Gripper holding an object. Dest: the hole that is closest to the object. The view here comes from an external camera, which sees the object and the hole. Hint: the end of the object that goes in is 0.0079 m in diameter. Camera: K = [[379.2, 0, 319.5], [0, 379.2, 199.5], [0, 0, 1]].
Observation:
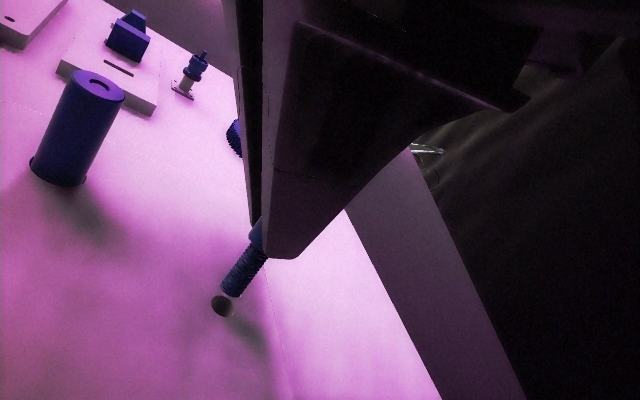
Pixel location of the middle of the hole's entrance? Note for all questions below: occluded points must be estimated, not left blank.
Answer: (223, 306)
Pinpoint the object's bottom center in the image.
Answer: (230, 290)
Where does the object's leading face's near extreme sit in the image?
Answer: (226, 294)
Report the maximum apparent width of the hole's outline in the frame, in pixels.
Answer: 25
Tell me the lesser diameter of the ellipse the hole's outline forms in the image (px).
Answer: 18
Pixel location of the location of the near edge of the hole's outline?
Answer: (217, 313)
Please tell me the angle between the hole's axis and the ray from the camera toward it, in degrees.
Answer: 47.8
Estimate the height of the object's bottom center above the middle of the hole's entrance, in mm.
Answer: 7
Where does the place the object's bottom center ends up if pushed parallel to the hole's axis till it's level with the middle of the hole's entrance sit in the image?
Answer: (219, 303)
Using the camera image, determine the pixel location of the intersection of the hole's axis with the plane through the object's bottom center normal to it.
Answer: (234, 293)
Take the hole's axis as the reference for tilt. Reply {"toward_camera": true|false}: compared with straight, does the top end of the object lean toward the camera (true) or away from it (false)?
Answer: {"toward_camera": false}
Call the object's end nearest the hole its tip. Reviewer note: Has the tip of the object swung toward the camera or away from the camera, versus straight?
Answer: The tip has swung 12.7° toward the camera.
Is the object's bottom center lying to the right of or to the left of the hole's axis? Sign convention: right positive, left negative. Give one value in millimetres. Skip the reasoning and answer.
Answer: -2
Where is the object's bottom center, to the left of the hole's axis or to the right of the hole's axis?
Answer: Left
